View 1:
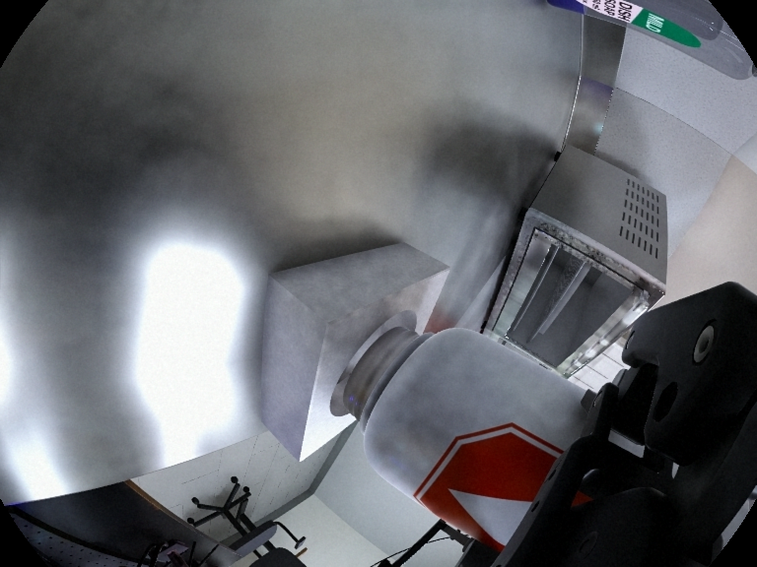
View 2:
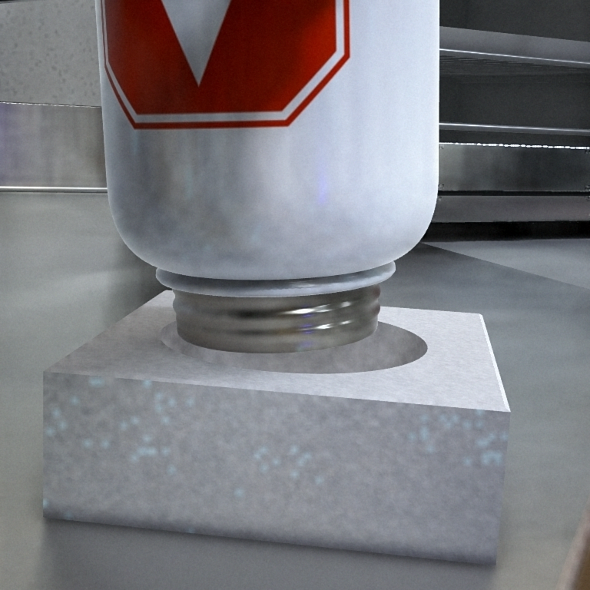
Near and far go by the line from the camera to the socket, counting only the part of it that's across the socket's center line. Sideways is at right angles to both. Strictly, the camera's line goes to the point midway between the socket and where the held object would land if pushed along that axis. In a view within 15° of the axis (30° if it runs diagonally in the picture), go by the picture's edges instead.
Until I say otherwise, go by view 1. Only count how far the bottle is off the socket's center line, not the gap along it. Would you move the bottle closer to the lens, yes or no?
No
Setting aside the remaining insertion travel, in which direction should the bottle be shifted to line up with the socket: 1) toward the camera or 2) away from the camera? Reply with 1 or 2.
2
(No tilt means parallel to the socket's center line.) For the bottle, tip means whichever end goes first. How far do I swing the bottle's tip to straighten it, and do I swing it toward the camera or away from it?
4°, toward the camera
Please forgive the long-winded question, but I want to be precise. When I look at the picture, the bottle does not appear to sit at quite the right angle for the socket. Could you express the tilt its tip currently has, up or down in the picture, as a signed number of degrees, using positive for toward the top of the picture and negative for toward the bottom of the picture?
-2°
